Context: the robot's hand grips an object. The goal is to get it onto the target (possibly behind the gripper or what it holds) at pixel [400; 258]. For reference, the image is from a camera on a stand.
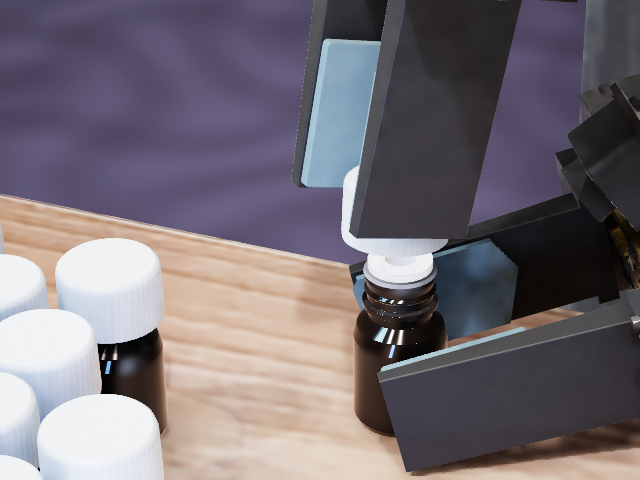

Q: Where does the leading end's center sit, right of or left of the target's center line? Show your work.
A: Leading end at (395, 235), target at (400, 258)
Gap along the axis ≈ 8.5 mm
Pushed straight on, it lands at (395, 264)
Its miss has a component of 5.3 px left
Scale that way ≈ 3.89 px/mm
Offset = 5.3 / 3.89 = 1.4 mm
So: Left
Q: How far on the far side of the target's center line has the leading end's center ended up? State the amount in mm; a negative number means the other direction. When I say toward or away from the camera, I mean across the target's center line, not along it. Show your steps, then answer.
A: Leading end at (395, 235), target at (400, 258)
Gap along the axis ≈ 8.5 mm
Pushed straight on, it lands at (395, 264)
Its miss has a component of 6.7 px closer to the camera
Scale that way ≈ 1.98 px/mm
Offset = 6.7 / 1.98 = 3.4 mm
So: -3.4
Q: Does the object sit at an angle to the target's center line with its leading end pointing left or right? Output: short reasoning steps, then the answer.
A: Leading end at (395, 235)
10 mm back along its center line: (396, 199)
If it were straight, that would be at (395, 201)
The difference has a component of 1.4 px right
At about 3.98 px/mm, that's 1.4 / 3.98 = 0.4 mm
Its rear end leans asin(0.4 / 10) = 2° that way, so its leading end points left
So: Left
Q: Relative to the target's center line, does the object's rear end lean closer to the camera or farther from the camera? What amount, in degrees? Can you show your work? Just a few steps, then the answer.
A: If it were straight, the object would be seen about 60° from end-on
It's seen about 67° from end-on
Its rear end leans 67 - 60 = 7° farther from the camera, so its leading end points closer to the camera
So: Farther, 7 degrees
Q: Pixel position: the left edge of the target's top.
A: (367, 257)
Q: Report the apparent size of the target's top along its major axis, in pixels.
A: 66 px
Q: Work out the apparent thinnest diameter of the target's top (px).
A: 34 px
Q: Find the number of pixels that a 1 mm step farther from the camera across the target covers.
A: 2.0
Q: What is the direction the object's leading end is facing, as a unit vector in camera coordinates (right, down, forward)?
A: [-0.02, 0.92, 0.39]
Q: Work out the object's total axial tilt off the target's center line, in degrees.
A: 7 degrees
